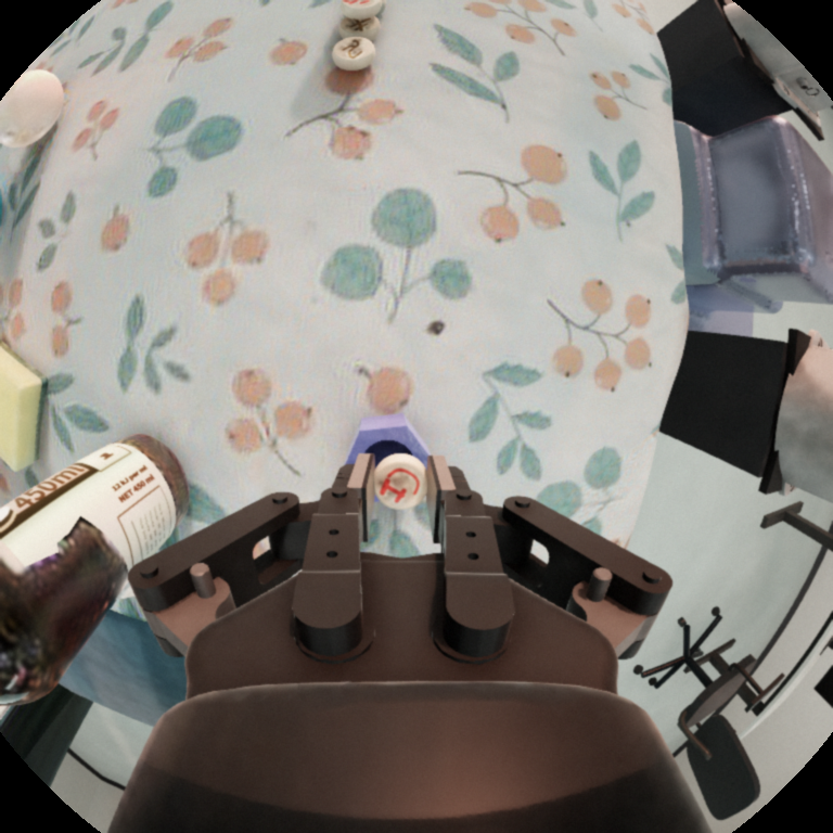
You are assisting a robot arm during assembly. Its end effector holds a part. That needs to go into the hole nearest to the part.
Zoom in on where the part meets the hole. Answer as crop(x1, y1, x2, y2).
crop(330, 410, 460, 540)
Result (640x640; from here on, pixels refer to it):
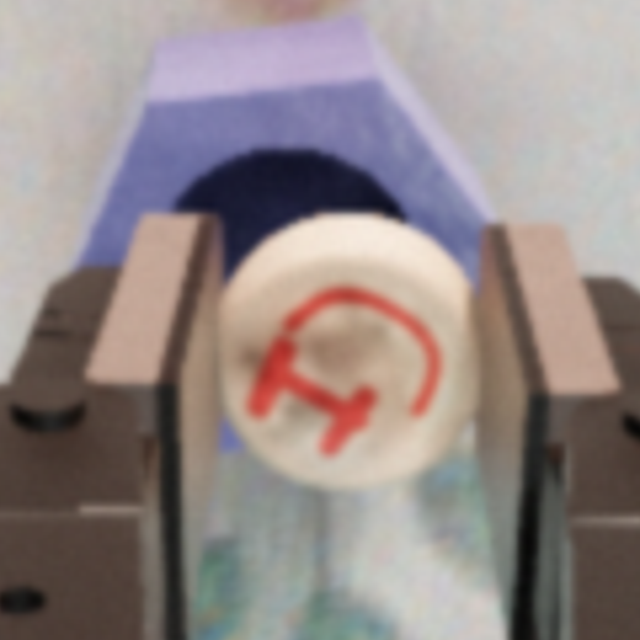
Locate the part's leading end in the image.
(350, 330)
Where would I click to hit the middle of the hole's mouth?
(285, 273)
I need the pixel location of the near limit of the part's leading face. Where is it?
(335, 209)
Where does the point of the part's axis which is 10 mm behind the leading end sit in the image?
(348, 377)
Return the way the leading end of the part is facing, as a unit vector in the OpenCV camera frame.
[-0.03, -0.24, 0.97]
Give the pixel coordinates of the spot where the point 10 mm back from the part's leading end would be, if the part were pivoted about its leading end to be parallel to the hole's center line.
(358, 377)
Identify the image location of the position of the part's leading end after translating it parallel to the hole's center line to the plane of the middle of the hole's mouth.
(341, 278)
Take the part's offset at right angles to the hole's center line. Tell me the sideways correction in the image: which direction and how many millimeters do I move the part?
Left, 5.3 mm
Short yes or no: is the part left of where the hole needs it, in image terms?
No
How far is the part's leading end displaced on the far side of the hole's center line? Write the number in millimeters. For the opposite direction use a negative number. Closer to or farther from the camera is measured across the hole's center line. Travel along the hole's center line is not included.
1.3
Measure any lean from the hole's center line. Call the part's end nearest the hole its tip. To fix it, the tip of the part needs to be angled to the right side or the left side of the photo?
It needs to be angled to the left side.
